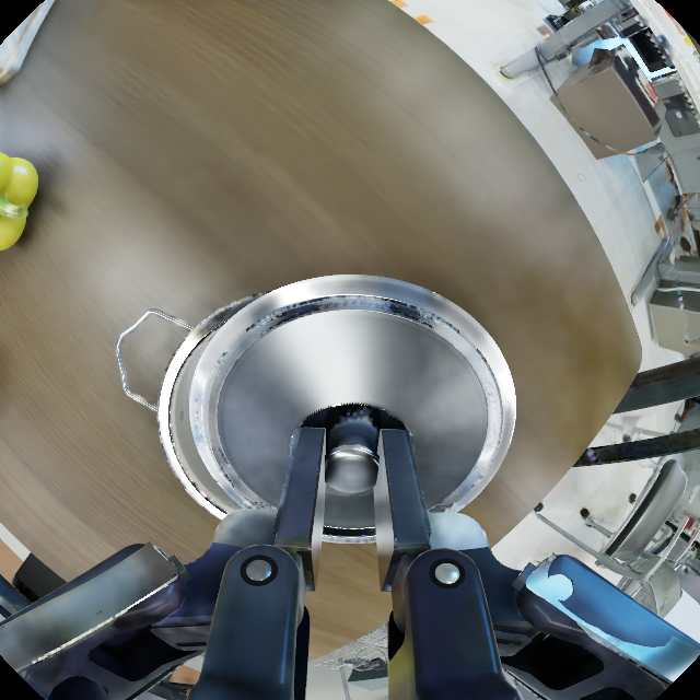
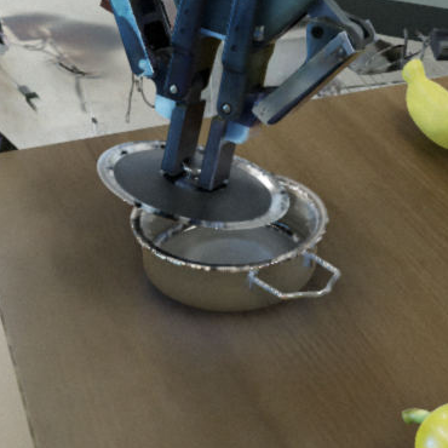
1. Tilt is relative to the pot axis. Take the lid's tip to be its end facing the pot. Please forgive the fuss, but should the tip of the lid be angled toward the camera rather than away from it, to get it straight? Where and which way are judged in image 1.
No
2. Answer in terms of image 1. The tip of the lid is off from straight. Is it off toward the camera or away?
toward
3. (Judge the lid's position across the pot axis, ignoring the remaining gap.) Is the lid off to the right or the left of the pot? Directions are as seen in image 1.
It's off to the right.
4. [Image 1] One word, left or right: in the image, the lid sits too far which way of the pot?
right
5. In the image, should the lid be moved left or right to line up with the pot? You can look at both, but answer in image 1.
Left
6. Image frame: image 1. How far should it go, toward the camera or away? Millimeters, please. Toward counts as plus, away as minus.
-3.9 mm
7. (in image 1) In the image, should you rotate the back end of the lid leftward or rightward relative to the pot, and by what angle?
Rightward, 11°
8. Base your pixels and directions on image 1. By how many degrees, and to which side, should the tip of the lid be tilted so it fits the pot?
11° to the left
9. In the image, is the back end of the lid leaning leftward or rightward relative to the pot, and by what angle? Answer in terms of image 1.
Leftward, 11°
